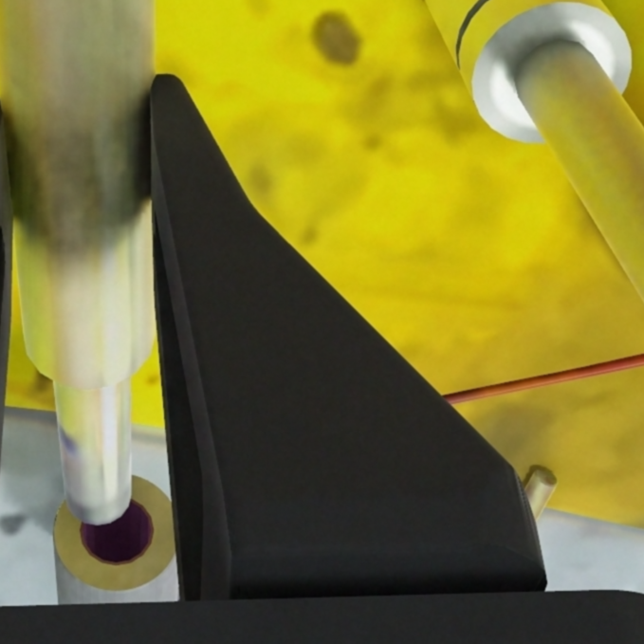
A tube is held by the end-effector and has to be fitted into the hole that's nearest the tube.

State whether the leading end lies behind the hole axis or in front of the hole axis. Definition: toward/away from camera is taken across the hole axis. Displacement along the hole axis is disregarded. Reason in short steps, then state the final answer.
Leading end at [98, 496], hole at [116, 530]
Gap along the axis ≈ 22.3 mm
Pushed straight in, it lands at [100, 566]
Its miss has a component of 35.9 px toward the viewer
Scale that way ≈ 5.8 px/mm
Offset = 35.9 / 5.8 = 6.2 mm
Answer: in front
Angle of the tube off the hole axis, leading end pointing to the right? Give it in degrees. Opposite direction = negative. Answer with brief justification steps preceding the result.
Leading end at [98, 496]
50 mm back along its center line: [87, 290]
If it were straight, that would be at [91, 297]
The difference has a component of 3.9 px to the left
At about 7.87 px/mm, that's 3.9 / 7.87 = 0.5 mm
Its rear end leans asin(0.5 / 50) = 1° that way, so its leading end points to the right
Answer: 1
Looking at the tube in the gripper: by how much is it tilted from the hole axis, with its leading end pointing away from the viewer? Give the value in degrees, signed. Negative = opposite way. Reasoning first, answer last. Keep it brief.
Leading end at [98, 496]
50 mm back along its center line: [87, 290]
If it were straight, that would be at [91, 297]
The difference has a component of 7.2 px away from the viewer
At about 6.43 px/mm, that's 7.2 / 6.43 = 1.1 mm
Its rear end leans asin(1.1 / 50) = 1° that way, so its leading end points toward the viewer
Answer: -1
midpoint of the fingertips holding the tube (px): [79, 125]
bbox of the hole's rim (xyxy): [83, 499, 150, 561]
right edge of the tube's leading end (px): [131, 495]
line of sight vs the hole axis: 28°
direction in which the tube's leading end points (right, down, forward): [0.00, 0.74, 0.67]
